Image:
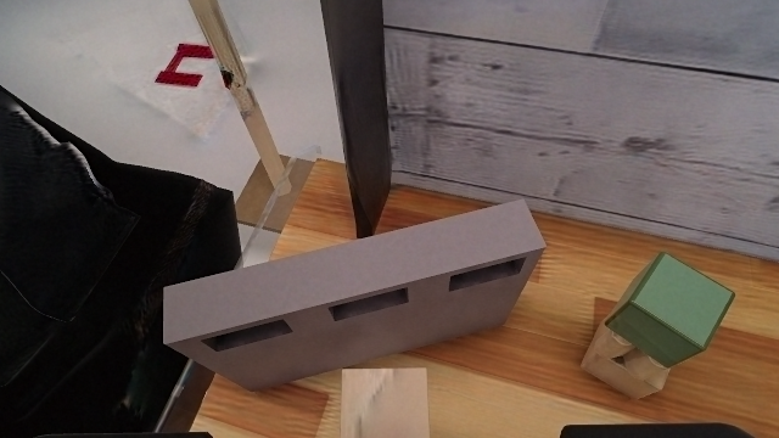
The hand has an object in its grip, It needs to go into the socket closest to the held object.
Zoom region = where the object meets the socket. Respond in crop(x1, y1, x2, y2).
crop(210, 218, 430, 438)
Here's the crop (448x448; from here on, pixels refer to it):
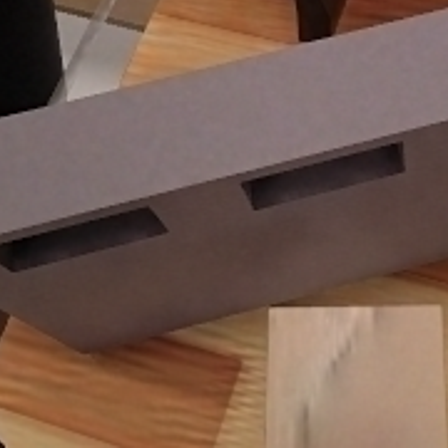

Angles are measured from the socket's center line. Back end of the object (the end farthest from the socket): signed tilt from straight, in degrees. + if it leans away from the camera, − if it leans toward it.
4°

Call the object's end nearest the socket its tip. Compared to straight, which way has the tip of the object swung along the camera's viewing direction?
Toward the camera

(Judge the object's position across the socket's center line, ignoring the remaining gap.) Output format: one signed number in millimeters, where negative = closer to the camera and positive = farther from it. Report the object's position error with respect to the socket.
-3.8

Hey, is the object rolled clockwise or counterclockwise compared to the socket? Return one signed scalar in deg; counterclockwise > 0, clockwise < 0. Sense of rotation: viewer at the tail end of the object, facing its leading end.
-2
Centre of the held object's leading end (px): [356, 311]
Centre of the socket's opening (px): [326, 177]
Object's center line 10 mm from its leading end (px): [356, 373]
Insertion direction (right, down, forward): [-0.24, -0.83, 0.51]
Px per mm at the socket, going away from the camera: 1.9
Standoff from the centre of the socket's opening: 26.5 mm
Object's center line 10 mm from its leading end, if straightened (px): [370, 370]
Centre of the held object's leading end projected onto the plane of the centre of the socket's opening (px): [322, 170]
